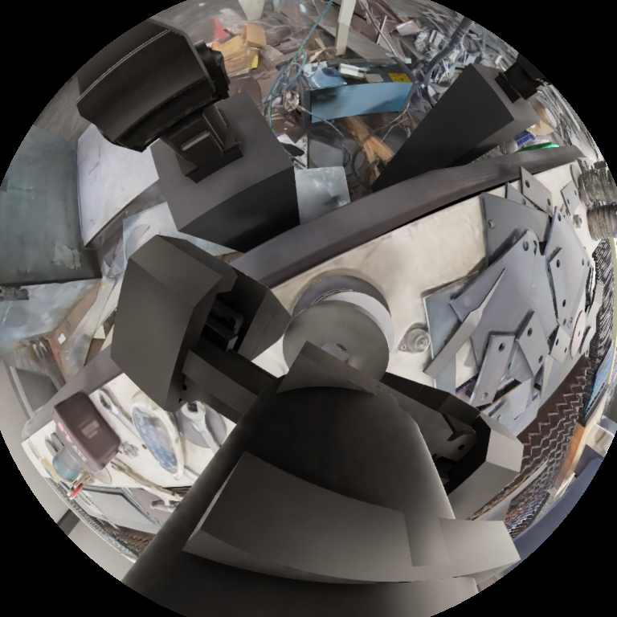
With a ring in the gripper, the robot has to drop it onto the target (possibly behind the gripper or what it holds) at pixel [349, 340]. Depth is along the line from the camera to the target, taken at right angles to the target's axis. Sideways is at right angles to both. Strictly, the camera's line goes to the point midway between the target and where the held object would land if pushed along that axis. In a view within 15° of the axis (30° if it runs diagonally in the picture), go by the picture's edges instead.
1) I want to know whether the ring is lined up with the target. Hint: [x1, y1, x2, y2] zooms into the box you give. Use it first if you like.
[200, 220, 410, 430]
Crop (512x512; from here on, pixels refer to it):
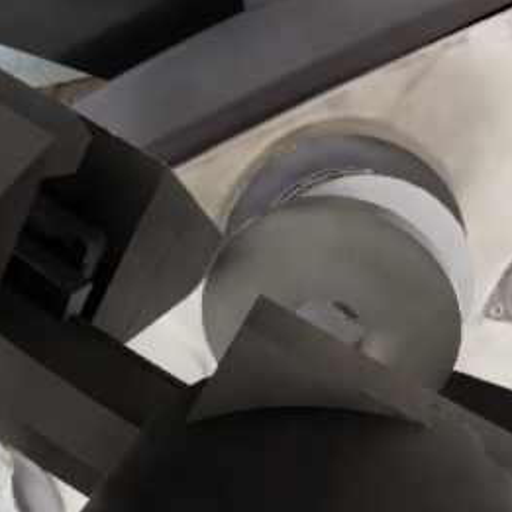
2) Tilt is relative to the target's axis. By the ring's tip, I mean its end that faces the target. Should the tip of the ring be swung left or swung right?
It should be swung left.
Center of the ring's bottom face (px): [331, 317]
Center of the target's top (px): [365, 292]
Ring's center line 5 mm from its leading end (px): [328, 326]
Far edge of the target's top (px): [412, 384]
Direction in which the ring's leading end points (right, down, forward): [0.27, -0.33, 0.90]
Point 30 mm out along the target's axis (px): [386, 324]
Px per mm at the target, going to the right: 3.2
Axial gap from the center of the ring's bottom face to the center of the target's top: 16 mm
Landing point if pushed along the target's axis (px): [325, 301]
